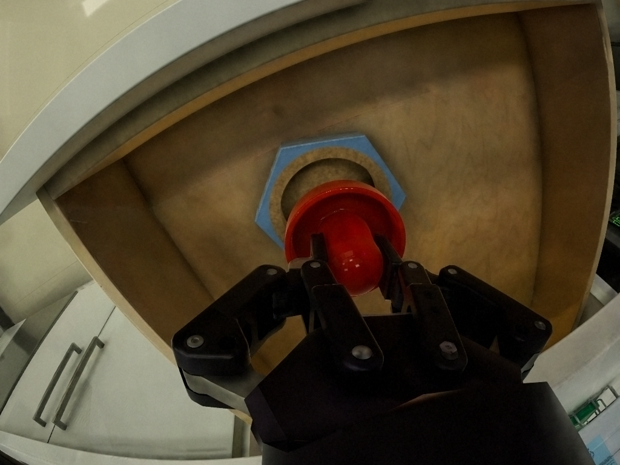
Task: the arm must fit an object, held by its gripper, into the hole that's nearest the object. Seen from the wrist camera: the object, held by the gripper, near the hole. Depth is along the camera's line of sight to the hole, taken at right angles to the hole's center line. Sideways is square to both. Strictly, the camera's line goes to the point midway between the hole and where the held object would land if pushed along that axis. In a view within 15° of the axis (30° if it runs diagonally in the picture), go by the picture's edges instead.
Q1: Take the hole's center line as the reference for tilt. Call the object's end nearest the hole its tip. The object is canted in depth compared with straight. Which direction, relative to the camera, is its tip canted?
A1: Away from the camera
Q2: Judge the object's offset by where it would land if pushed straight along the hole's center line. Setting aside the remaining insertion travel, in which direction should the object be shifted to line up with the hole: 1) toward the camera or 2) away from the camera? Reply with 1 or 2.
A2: 1
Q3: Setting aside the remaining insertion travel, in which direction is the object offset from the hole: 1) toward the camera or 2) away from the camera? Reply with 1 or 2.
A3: 2
